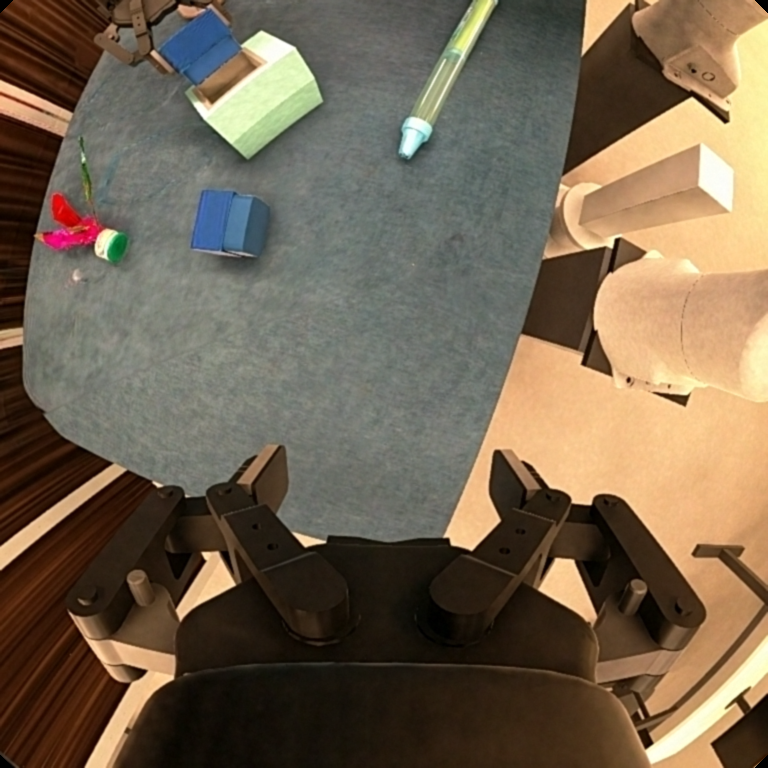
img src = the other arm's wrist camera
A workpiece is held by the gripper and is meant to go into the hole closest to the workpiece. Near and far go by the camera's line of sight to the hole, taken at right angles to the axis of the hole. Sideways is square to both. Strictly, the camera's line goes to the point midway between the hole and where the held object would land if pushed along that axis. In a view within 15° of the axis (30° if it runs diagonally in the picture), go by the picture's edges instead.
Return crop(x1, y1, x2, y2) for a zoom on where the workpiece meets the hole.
crop(160, 10, 290, 140)
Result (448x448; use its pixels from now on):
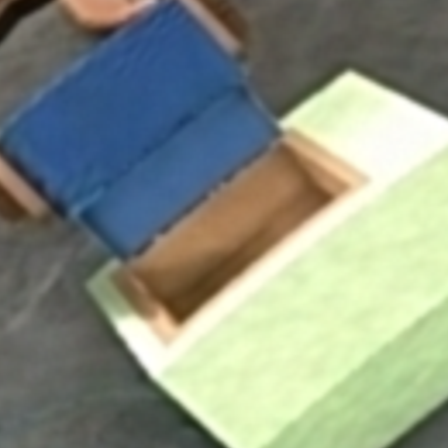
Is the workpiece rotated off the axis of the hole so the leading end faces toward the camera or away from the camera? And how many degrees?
Toward, 21°
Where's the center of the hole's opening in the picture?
(230, 227)
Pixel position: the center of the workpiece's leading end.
(198, 197)
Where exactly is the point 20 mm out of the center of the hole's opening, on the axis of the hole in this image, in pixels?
(194, 188)
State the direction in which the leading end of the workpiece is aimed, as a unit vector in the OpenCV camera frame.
[0.44, 0.36, 0.82]
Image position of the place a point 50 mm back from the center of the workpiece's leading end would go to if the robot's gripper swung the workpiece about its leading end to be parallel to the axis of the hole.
(103, 97)
